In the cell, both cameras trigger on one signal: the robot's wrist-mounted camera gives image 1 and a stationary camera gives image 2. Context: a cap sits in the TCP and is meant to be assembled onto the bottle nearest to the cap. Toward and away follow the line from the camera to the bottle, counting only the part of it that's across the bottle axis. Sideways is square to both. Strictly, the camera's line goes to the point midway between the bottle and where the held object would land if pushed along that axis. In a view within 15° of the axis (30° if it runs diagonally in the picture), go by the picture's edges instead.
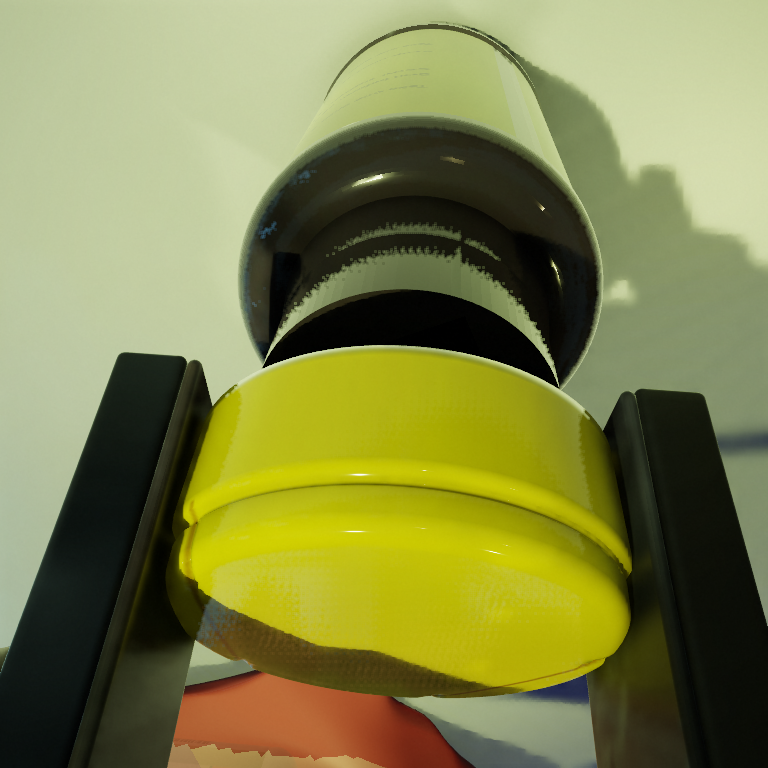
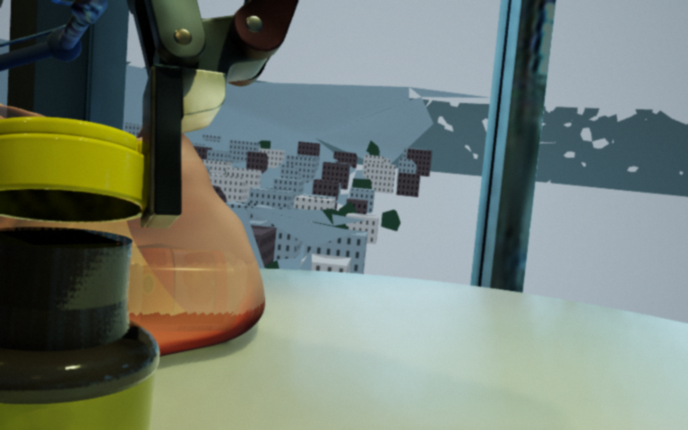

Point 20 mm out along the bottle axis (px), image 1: (396, 575)
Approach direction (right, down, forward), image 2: [-0.10, 0.99, 0.09]
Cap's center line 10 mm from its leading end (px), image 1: (396, 572)
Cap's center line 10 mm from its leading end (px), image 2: (64, 167)
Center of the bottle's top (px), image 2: (59, 236)
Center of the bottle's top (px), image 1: (406, 428)
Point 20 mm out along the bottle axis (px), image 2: (64, 152)

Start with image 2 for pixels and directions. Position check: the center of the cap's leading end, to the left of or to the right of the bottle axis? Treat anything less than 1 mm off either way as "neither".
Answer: neither
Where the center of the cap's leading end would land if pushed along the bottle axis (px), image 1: (405, 435)
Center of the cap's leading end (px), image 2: (61, 207)

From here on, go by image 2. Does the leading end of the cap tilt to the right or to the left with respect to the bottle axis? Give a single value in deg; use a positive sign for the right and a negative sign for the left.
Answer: 0

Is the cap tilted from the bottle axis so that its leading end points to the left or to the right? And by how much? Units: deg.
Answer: 0 degrees

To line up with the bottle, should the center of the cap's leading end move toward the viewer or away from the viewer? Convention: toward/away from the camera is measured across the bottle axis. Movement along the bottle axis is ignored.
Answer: Toward

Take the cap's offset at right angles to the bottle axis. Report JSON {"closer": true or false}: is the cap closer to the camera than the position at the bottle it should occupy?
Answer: {"closer": false}
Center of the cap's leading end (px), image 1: (402, 477)

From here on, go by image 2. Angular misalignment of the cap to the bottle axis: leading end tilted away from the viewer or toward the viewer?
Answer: Toward

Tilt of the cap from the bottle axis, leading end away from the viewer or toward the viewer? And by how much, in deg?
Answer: 18 degrees toward
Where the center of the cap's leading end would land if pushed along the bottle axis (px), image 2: (60, 235)

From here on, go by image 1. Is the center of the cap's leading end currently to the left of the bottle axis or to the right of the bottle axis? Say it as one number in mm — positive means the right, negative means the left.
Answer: 0.0
